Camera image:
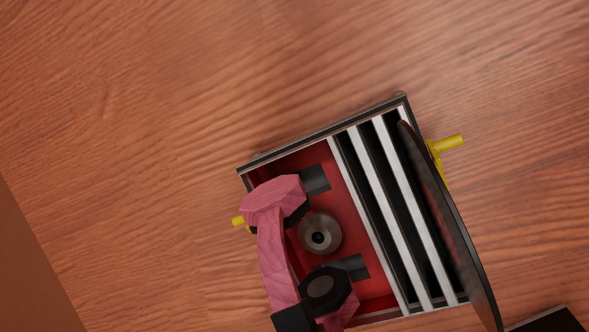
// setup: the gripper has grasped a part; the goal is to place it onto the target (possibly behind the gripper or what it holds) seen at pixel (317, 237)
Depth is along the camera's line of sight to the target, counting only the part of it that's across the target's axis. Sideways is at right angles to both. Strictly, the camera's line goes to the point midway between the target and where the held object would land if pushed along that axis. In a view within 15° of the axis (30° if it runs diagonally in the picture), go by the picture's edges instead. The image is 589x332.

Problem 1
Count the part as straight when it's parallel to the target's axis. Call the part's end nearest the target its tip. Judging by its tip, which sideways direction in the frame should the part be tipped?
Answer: Right
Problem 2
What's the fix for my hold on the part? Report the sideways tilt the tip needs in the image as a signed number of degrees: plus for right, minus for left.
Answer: 15°
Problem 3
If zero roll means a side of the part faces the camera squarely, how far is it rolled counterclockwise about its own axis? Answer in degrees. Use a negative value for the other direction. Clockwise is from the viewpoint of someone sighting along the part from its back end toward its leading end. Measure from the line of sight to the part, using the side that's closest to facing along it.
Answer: 22
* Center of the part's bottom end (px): (301, 237)
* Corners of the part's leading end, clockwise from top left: (257, 185), (283, 173), (340, 283), (316, 293)
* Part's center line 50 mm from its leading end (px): (303, 277)
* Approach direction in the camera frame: [0.25, -0.24, 0.94]
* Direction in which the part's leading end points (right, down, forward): [-0.01, -0.31, 0.95]
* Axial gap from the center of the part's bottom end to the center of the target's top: 12 mm
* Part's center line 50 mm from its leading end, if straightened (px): (283, 271)
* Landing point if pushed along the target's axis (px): (304, 230)
